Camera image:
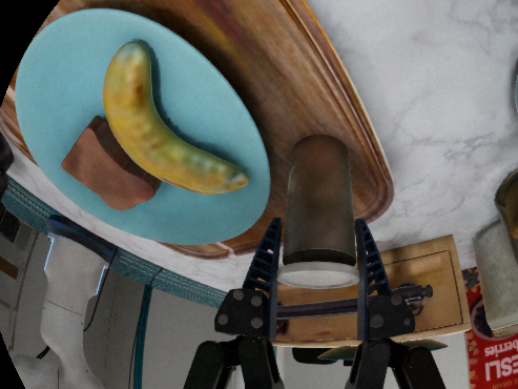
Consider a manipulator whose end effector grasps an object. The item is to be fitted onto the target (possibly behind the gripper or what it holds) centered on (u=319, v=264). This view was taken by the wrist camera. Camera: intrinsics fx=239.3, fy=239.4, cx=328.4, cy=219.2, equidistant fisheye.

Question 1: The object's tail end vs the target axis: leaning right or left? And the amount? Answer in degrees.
Left, 1°
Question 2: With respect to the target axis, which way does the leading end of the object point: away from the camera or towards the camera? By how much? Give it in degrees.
Towards, 5°
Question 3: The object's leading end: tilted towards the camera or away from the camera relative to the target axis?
Towards
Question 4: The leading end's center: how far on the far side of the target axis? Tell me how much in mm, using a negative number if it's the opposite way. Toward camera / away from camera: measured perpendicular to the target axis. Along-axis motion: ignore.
0
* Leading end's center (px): (318, 272)
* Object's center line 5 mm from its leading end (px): (318, 282)
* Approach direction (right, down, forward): [-0.01, -0.86, 0.51]
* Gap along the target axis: 5 mm
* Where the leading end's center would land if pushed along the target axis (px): (318, 264)
